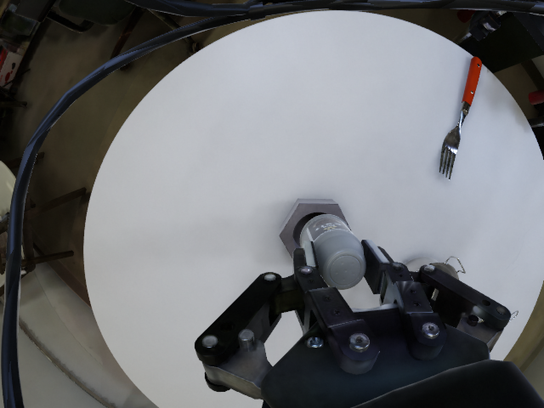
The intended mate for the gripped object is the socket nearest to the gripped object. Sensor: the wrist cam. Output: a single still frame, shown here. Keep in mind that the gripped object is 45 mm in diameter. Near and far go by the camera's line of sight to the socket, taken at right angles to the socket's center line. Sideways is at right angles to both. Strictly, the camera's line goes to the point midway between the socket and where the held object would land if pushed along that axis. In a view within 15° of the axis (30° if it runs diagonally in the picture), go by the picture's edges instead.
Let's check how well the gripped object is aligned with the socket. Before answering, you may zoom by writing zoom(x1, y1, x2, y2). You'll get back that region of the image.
zoom(230, 180, 380, 330)
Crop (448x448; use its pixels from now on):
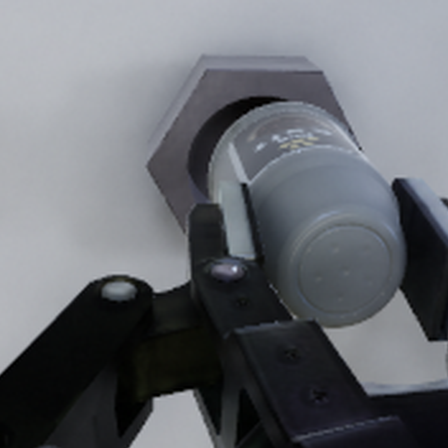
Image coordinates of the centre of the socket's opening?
[260, 168]
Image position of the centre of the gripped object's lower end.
[284, 177]
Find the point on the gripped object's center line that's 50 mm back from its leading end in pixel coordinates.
[321, 235]
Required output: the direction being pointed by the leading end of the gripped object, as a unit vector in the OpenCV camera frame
[0.04, -0.12, 0.99]
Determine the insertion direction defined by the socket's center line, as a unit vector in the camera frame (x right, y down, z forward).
[0.05, -0.17, 0.98]
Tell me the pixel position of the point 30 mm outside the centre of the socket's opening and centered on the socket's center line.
[273, 198]
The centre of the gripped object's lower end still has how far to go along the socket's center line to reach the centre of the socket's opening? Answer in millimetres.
Unclear from this far: roughly 28 to 54 mm. A closer look would help.
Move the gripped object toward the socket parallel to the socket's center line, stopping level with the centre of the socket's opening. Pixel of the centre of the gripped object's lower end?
[268, 146]
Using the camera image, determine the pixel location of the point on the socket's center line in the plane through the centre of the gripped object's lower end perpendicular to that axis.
[275, 202]
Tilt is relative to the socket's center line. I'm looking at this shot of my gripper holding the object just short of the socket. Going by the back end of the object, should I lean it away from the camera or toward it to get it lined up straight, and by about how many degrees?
Away from the camera, 2°
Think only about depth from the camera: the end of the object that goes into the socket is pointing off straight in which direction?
Away from the camera
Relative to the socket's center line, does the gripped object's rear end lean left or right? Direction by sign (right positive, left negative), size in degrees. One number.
1
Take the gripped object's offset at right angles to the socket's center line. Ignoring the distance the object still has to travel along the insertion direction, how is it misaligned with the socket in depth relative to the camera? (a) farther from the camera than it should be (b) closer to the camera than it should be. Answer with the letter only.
b
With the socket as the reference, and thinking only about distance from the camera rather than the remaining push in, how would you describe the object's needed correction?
Further from the camera
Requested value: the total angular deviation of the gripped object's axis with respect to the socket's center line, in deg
3°
